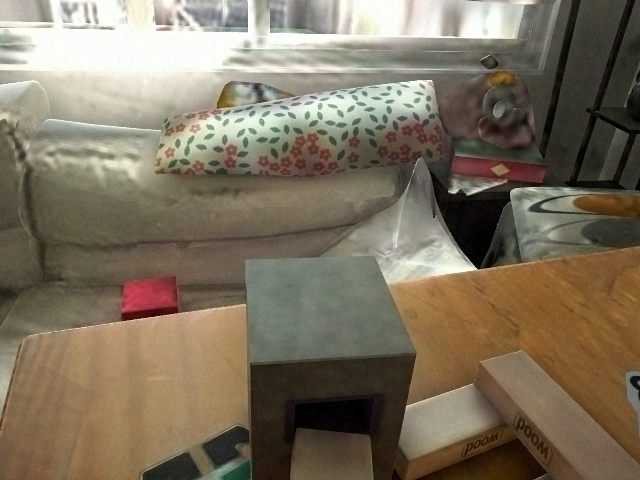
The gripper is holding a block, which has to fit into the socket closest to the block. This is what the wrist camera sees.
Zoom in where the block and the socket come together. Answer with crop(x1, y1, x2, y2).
crop(250, 340, 390, 480)
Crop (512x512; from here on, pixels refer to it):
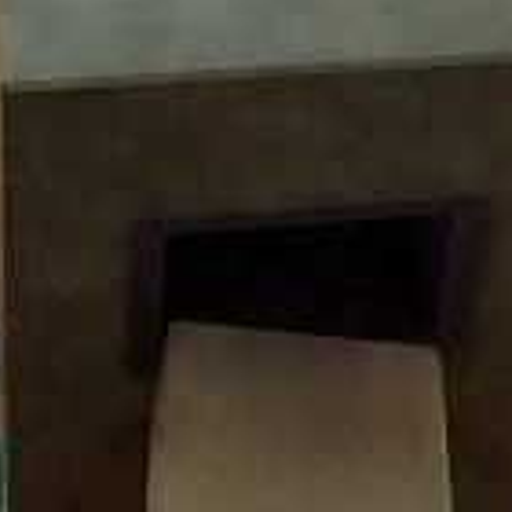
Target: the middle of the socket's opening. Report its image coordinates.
(305, 285)
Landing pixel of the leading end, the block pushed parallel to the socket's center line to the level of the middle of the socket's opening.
(287, 349)
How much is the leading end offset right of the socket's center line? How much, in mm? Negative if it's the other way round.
-2.8
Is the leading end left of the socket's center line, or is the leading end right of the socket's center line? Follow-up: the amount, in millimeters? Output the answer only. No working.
Left, 2.8 mm
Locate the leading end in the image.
(293, 381)
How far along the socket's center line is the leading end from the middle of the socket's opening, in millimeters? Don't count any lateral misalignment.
3.6 mm
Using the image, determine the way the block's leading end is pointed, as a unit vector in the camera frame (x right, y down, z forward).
[0.01, -0.52, 0.85]
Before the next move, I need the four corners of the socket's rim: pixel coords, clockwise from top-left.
(166, 234), (453, 212), (435, 332), (160, 355)
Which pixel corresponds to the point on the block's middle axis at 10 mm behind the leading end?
(294, 479)
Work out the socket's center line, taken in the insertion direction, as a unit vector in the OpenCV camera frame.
[-0.15, -0.51, 0.85]
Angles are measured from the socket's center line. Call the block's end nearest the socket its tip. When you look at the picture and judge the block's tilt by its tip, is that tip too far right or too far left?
The tip is too far right.
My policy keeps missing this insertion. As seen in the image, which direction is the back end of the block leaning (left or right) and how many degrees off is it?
Left, 9.0 degrees
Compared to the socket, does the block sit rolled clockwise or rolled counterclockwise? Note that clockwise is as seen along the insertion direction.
Clockwise
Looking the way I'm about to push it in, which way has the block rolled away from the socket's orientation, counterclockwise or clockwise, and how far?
Clockwise, 4.5°.
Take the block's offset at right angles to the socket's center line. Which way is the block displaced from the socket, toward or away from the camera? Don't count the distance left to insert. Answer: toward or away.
away
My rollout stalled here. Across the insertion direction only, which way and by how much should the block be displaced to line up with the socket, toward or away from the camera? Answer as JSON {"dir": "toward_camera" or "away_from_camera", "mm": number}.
{"dir": "toward_camera", "mm": 8.2}
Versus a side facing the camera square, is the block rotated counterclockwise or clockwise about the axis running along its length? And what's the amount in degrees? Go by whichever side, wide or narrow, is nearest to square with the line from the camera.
Clockwise, 8.7°
